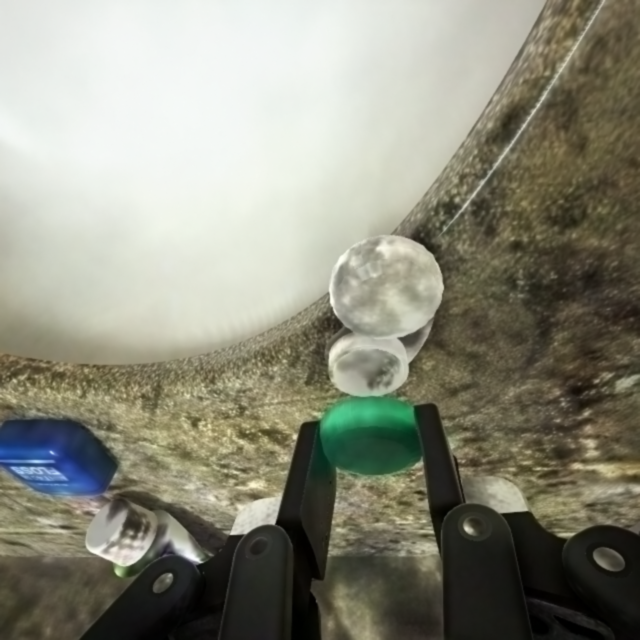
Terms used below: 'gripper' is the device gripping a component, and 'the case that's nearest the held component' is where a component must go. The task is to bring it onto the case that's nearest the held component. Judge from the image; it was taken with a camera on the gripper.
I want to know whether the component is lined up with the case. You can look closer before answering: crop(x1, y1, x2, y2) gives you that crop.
crop(280, 300, 450, 470)
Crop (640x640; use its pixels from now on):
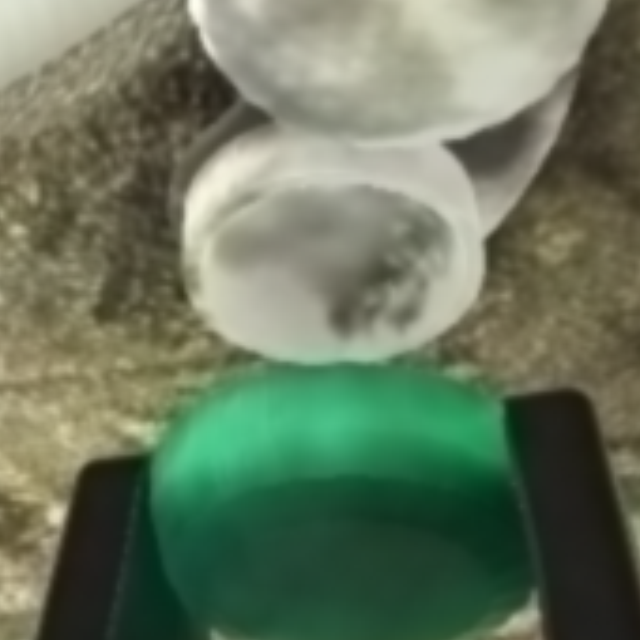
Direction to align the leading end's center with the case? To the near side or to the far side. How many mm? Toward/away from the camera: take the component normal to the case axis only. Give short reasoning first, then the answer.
Leading end at (344, 476), case at (332, 276)
Gap along the axis ≈ 18.0 mm
Pushed straight on, it lands at (332, 302)
Its miss has a component of 25.7 px to the far side
Scale that way ≈ 7.02 px/mm
Offset = 25.7 / 7.02 = 3.7 mm
Answer: 3.7 mm to the near side
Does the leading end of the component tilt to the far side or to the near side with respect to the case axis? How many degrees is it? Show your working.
Leading end at (344, 476)
10 mm back along its center line: (350, 590)
If it were straight, that would be at (352, 590)
The difference has a component of 0.2 px to the near side
At about 6.43 px/mm, that's 0.2 / 6.43 = 0.0 mm
Its back end leans asin(0.0 / 10) = 0° that way
Answer: 0 degrees
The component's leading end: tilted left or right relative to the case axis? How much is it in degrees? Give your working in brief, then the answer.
Leading end at (344, 476)
10 mm back along its center line: (350, 590)
If it were straight, that would be at (352, 590)
The difference has a component of 2.5 px left
At about 13.1 px/mm, that's 2.5 / 13.1 = 0.2 mm
Its back end leans asin(0.2 / 10) = 1° that way, so its leading end points right
Answer: 1 degree right
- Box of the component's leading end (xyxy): [150, 357, 543, 574]
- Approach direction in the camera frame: [0.04, -0.67, 0.74]
